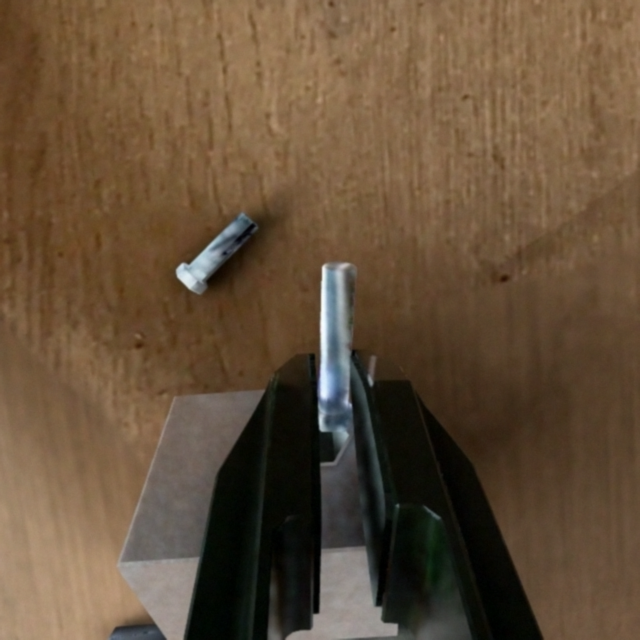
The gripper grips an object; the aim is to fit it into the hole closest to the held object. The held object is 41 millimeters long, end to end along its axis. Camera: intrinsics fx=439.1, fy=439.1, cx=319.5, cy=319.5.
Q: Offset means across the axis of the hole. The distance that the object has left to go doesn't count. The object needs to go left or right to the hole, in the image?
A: Left

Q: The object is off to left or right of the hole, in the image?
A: Right
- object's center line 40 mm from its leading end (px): (340, 268)
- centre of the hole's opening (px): (315, 437)
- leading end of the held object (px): (332, 420)

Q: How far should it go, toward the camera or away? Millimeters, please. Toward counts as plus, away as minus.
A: +2.6 mm

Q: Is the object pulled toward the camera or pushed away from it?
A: pushed

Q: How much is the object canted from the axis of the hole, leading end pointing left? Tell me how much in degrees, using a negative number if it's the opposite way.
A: 7

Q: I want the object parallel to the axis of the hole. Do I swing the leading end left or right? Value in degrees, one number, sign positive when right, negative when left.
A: 7
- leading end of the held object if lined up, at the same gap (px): (314, 430)

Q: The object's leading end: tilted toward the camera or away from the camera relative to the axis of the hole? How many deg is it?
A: toward, 12°

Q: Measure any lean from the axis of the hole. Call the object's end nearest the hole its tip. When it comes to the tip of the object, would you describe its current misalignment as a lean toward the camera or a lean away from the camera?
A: Toward
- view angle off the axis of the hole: 40°
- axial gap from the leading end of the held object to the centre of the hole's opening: 2.6 mm
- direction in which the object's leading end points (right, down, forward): [-0.03, 0.92, 0.39]
